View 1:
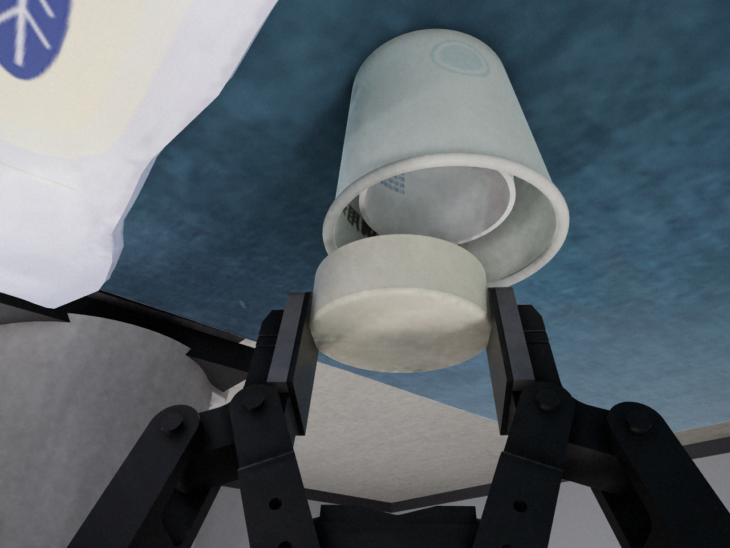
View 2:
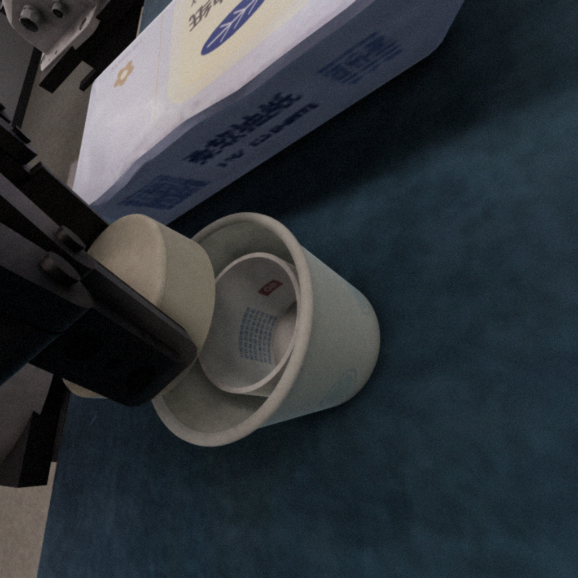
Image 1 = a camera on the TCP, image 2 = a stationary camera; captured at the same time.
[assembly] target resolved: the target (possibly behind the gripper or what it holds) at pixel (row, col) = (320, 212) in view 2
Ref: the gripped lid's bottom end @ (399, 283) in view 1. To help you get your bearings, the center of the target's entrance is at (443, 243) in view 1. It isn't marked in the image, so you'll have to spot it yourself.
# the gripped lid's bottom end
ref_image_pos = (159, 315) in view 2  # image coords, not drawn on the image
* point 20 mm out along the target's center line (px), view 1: (447, 300)
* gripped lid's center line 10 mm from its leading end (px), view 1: (399, 311)
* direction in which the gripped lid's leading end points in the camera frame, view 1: [0.03, -0.85, 0.53]
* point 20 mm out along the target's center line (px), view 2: (157, 304)
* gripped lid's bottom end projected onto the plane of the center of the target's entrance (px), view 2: (179, 320)
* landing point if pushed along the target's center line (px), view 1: (399, 262)

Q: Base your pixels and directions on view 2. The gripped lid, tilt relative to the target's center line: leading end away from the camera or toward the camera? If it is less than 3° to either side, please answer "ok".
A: ok

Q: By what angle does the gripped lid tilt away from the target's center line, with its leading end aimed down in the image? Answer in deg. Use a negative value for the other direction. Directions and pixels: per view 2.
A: 1

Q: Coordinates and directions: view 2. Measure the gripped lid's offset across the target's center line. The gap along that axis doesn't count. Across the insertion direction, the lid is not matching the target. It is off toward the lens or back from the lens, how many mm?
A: Back from the lens, 16.7 mm.

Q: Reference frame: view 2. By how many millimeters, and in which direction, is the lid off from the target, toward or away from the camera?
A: 16.7 mm away from the camera

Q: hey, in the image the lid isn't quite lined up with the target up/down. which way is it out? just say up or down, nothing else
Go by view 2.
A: down

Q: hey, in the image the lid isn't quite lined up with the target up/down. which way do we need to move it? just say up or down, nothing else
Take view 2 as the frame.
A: up

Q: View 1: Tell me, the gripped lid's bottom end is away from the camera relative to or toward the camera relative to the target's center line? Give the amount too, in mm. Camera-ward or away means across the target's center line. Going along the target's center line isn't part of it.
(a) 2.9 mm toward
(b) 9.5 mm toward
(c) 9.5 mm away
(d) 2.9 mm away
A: c
